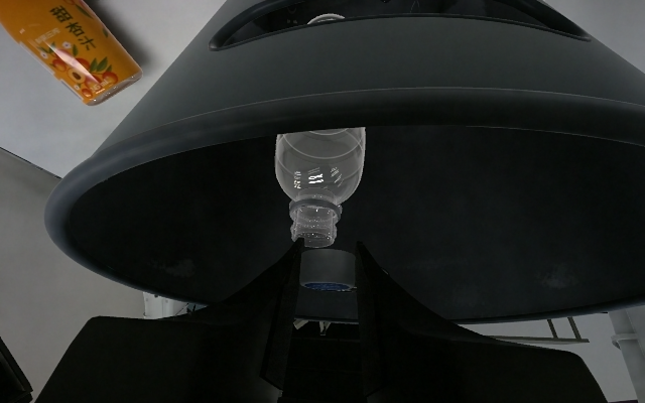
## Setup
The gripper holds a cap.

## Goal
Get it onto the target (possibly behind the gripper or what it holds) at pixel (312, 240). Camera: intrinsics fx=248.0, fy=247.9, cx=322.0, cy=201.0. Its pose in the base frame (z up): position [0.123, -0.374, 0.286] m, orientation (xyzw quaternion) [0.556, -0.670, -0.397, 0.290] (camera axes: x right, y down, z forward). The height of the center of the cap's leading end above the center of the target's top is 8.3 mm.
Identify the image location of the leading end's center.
(328, 256)
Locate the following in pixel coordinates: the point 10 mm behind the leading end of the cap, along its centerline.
(327, 274)
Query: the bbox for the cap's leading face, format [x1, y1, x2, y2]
[301, 248, 355, 263]
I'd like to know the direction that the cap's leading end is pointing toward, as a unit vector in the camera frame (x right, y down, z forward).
[0.05, -0.89, 0.46]
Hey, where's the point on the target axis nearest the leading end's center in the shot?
(311, 254)
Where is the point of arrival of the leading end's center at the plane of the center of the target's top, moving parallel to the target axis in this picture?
(328, 243)
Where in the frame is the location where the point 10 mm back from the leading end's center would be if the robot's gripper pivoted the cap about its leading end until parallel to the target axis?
(327, 274)
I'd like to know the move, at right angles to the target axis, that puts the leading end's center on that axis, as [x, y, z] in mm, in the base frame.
[4.9, 8.4, 0.0]
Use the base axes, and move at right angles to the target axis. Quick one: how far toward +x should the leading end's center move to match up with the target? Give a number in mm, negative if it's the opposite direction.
4.9
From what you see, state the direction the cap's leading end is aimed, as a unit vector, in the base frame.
[0.07, -0.01, -1.00]
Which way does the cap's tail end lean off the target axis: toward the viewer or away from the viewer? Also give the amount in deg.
Away, 3.9 degrees
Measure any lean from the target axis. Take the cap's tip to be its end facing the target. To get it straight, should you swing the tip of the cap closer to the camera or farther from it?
farther
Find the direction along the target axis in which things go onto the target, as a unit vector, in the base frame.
[0.00, 0.00, -1.00]
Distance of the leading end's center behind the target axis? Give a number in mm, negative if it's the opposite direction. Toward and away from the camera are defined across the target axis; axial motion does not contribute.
2.7
